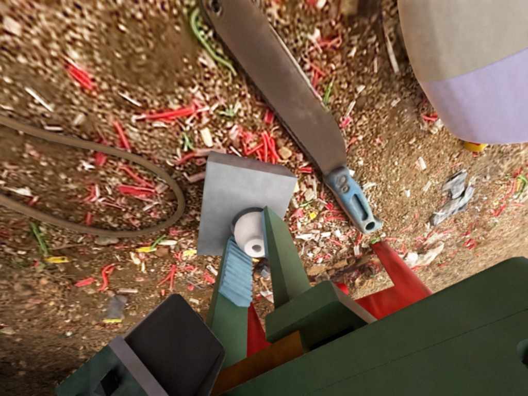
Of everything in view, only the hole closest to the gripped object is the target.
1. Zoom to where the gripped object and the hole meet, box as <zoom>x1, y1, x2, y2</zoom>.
<zoom>210, 190, 310, 290</zoom>
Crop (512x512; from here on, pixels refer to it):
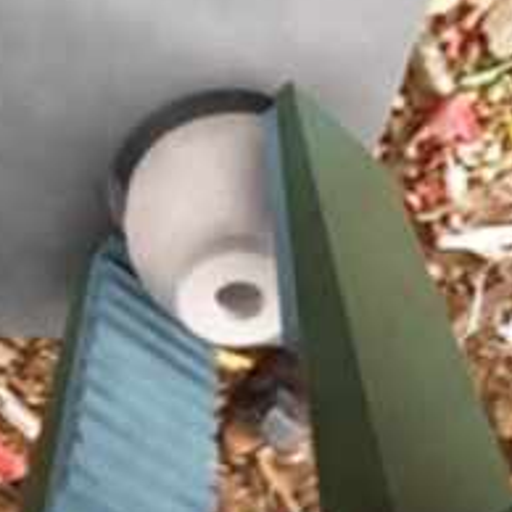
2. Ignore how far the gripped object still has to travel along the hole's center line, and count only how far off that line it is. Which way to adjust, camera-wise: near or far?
Near.
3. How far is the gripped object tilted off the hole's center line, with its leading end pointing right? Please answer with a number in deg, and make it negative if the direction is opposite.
7.3
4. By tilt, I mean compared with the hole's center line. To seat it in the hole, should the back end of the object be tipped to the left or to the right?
right
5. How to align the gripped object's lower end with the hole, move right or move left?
Left
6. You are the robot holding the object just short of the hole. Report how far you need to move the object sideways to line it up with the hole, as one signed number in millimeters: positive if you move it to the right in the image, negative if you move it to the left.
-1.9 mm
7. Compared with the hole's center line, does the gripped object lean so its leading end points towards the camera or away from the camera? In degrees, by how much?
2.2° away
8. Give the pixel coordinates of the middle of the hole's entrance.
(218, 182)
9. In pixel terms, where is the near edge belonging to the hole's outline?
(196, 92)
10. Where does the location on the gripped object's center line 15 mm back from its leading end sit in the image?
(237, 264)
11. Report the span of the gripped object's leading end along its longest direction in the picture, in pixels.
211
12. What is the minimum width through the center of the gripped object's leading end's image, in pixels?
168
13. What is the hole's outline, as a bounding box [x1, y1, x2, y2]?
[107, 89, 324, 266]
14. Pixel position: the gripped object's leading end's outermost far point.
(252, 279)
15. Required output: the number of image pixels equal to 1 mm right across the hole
6.0
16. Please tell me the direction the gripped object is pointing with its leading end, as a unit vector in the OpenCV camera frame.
[-0.07, -0.46, 0.89]
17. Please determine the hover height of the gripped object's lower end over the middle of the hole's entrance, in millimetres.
4.5
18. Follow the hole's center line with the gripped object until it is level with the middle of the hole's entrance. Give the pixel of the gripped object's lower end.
(230, 184)
